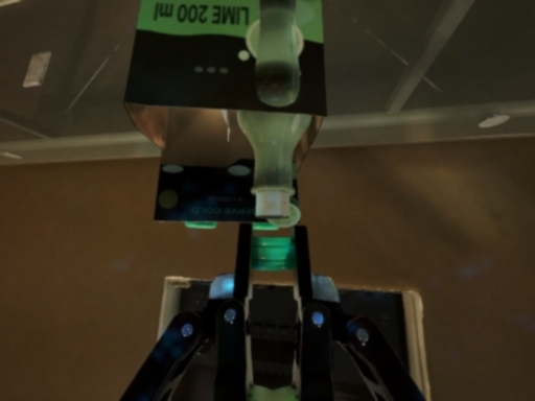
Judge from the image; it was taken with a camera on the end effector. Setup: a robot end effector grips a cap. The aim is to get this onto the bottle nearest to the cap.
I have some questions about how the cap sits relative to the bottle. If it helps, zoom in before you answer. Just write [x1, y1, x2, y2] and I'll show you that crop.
[210, 180, 320, 290]
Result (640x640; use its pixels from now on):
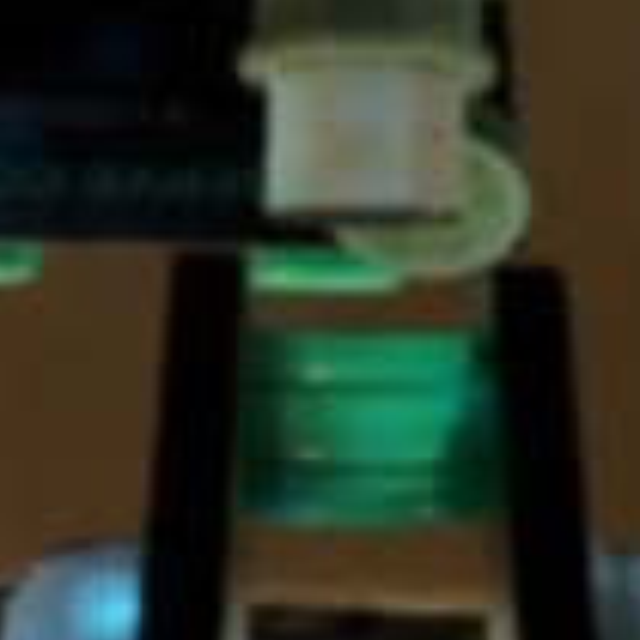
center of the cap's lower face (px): (366, 333)
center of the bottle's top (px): (364, 217)
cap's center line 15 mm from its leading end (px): (364, 490)
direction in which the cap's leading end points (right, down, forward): [0.01, -0.98, 0.19]
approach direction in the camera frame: [0.02, -0.98, 0.20]
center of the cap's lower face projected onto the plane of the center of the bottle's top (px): (368, 217)
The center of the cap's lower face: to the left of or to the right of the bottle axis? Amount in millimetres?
right, 0.4 mm
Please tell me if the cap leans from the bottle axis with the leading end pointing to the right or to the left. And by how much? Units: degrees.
0 deg
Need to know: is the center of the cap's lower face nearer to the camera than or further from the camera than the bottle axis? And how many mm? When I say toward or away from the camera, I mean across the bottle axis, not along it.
Hard to tell from this view: probably between 7.0 mm nearer and 14.0 mm further. I'd look again from closer, or from another side.
